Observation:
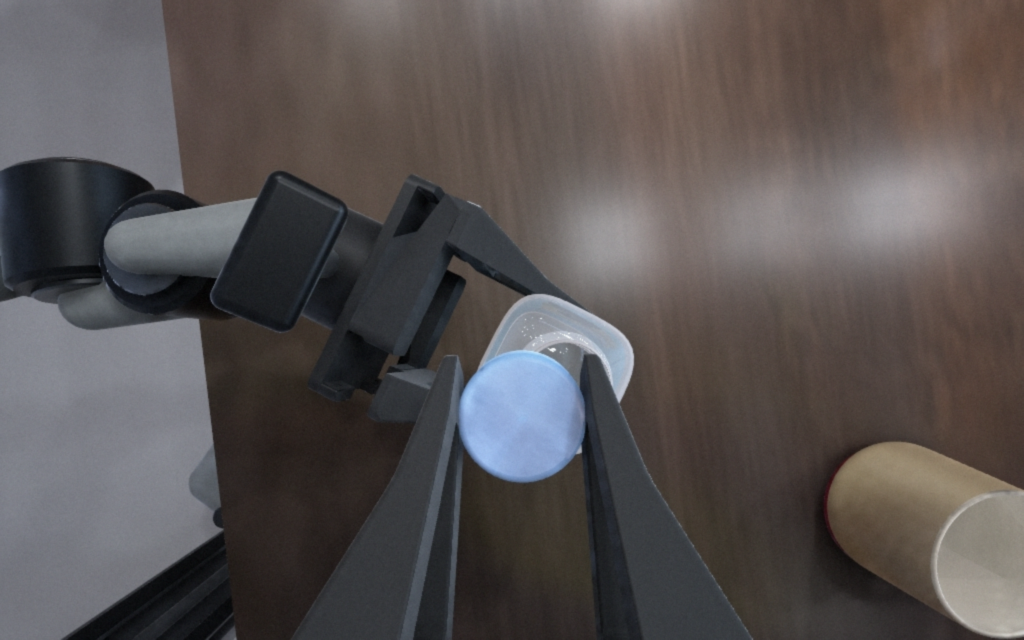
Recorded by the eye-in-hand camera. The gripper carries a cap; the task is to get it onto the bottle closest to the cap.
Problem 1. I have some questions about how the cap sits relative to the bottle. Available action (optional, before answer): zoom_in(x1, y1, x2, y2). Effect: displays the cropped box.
zoom_in(360, 200, 660, 500)
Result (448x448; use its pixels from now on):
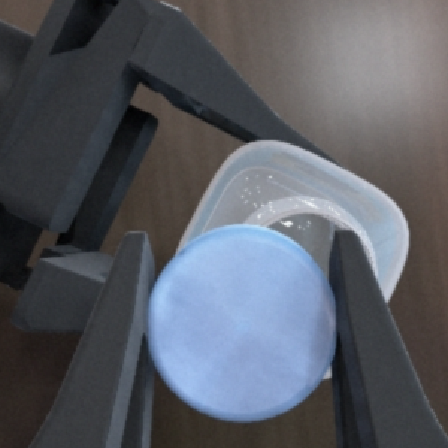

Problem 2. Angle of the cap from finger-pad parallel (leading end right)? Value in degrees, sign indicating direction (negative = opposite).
0

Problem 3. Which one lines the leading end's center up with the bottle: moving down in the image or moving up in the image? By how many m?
0.0043 m up

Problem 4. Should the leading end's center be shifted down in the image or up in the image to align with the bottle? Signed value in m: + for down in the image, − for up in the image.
-0.0043
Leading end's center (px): (242, 311)
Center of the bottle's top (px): (309, 279)
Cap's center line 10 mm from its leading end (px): (242, 320)
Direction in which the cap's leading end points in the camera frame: [0.03, 0.02, 1.00]
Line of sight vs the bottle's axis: 8°

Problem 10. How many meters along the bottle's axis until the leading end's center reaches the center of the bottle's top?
Hard to tell when looking along the axis: probably 0.0060 to 0.0220 m. A side view would help.
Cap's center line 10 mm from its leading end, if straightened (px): (243, 320)
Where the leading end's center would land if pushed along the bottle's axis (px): (241, 301)
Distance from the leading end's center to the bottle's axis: 0.0136 m
